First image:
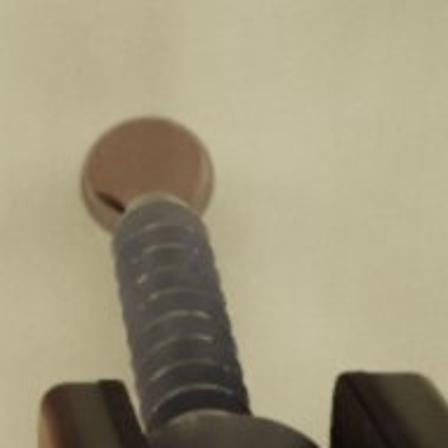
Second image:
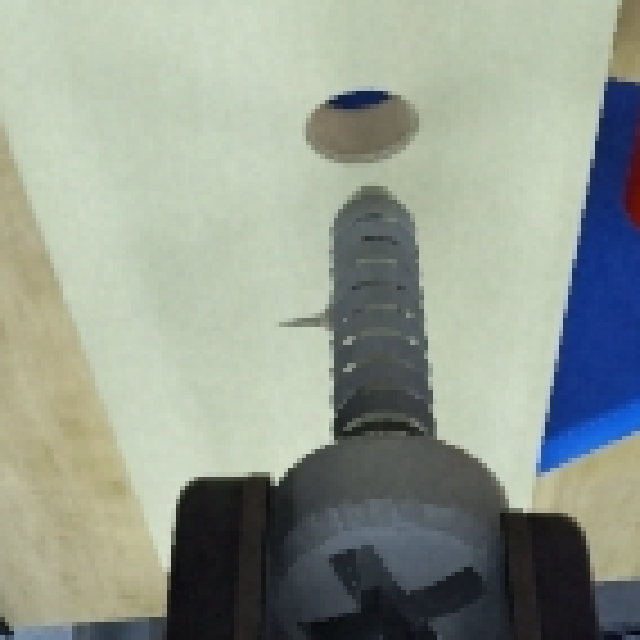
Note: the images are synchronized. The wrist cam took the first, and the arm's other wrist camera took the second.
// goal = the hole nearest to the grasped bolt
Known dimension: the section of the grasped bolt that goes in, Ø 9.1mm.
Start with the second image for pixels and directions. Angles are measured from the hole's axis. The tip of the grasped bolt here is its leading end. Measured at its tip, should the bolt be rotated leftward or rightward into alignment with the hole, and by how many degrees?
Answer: Leftward, 3°
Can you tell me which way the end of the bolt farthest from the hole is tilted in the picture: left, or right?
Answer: Left
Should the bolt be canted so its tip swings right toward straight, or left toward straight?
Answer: Left
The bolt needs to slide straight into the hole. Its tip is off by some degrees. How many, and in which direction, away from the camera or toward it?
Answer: 17 degrees, away from the camera.
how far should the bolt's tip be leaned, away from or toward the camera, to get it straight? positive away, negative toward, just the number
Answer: -17°
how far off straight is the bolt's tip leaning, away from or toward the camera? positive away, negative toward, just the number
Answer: +17°
